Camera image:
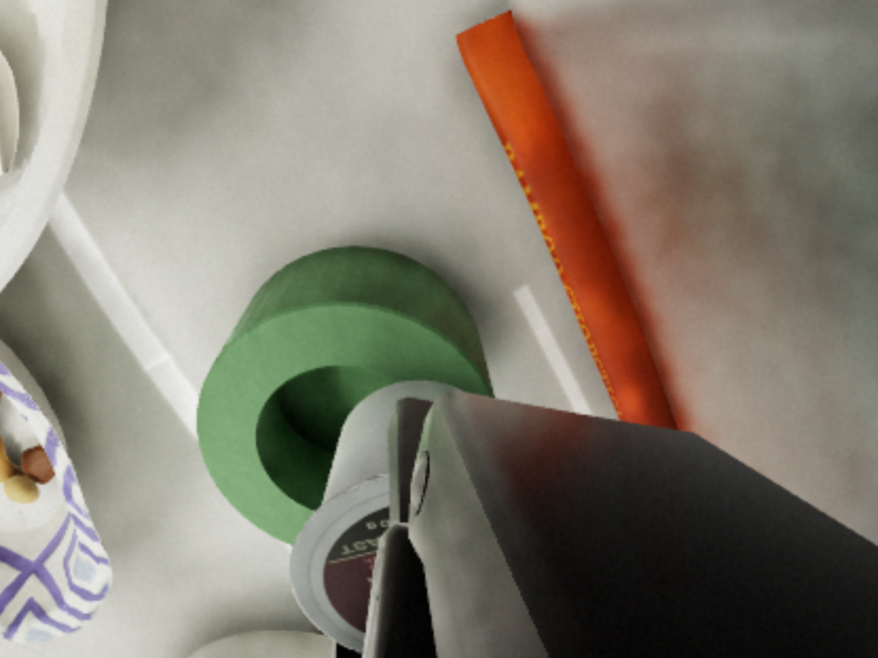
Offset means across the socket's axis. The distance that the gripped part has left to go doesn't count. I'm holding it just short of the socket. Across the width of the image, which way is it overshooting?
To the right.
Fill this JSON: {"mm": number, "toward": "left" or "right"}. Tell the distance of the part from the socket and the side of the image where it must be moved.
{"mm": 16.5, "toward": "left"}
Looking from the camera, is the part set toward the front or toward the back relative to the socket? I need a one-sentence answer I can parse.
It is set toward the front.
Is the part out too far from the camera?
No
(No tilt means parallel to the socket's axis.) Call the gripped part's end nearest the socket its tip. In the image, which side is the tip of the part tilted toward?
Left
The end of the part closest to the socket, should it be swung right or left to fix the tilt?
It should be swung right.
